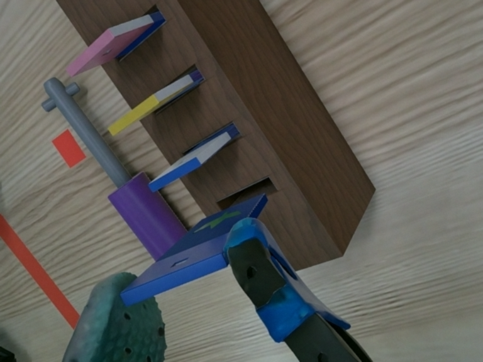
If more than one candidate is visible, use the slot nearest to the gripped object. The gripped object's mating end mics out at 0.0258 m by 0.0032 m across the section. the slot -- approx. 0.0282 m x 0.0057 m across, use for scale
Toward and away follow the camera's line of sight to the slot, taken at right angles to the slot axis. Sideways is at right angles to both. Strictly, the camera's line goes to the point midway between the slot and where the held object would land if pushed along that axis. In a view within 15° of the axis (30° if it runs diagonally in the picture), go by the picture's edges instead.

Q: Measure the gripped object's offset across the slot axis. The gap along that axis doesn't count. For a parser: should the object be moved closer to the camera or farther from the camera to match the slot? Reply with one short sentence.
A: It should be moved farther from the camera.
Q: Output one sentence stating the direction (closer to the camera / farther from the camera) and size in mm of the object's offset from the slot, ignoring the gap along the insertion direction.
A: The object is 3 mm closer to the camera.
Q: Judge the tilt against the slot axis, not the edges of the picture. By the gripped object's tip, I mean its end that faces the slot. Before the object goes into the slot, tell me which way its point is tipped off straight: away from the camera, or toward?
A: Away
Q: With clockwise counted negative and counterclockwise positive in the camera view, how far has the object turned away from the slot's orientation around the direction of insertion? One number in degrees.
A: -6°
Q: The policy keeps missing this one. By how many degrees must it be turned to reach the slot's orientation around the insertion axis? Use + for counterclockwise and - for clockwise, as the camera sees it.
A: 6°
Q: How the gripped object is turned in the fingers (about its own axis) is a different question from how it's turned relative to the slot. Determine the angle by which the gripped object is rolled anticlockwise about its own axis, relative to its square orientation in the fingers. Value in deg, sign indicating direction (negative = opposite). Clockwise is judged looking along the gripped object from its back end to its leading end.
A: 0
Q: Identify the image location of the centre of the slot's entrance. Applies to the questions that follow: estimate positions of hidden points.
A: (244, 196)
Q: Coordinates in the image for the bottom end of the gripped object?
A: (234, 210)
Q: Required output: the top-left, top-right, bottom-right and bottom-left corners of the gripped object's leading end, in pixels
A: (201, 219), (264, 192), (268, 200), (204, 227)
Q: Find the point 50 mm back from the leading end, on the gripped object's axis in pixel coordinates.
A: (200, 248)
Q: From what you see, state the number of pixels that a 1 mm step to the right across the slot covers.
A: 2.6
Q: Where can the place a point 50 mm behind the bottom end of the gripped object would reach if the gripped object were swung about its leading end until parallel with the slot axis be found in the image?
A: (157, 296)
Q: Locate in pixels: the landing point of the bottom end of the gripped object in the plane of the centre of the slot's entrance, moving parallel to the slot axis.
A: (249, 192)
